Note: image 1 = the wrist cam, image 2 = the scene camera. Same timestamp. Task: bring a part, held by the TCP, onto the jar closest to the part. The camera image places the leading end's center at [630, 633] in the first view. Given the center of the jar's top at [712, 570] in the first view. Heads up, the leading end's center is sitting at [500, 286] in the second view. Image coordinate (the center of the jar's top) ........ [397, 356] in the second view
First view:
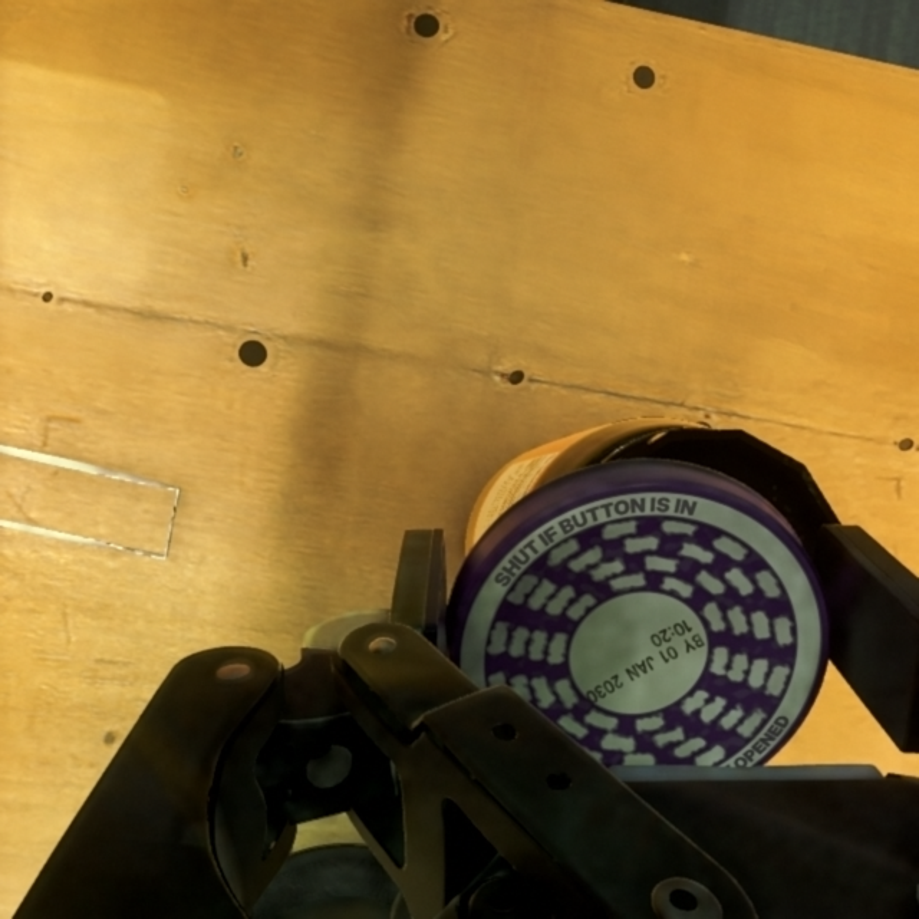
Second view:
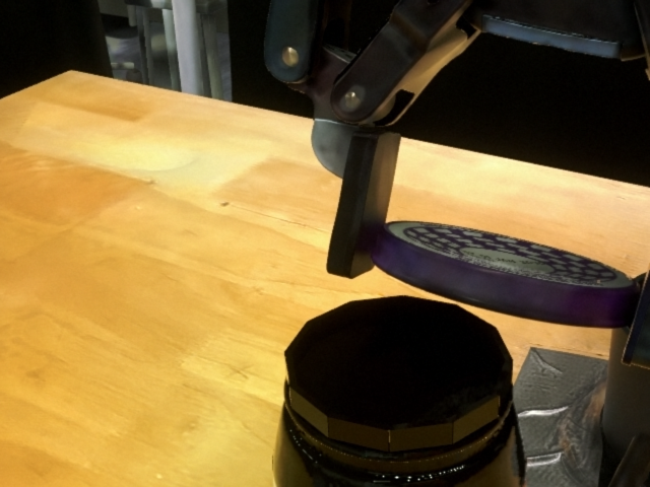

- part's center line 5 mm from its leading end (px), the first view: [636, 648]
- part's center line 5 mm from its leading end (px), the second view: [504, 267]
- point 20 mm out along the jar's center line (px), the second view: [396, 292]
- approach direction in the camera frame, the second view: [0.05, 0.87, 0.49]
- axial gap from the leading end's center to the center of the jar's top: 21.1 mm
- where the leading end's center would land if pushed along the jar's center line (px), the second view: [496, 354]
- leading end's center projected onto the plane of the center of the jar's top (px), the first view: [598, 620]

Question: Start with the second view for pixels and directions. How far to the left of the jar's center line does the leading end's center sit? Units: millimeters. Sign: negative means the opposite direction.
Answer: -26.2

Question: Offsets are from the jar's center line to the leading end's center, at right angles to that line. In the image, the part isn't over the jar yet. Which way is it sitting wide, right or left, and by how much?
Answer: Right, 26.2 mm

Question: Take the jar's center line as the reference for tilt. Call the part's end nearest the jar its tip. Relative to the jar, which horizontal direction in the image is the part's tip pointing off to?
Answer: Left

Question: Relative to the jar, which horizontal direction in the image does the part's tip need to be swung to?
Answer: Right

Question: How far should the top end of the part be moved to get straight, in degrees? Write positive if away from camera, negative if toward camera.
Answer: -21°

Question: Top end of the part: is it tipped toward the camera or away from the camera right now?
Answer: away

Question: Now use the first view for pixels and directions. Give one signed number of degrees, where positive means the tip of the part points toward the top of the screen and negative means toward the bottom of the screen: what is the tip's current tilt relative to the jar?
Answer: 24

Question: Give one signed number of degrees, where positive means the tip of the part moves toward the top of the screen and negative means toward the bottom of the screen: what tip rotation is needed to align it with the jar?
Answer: -24
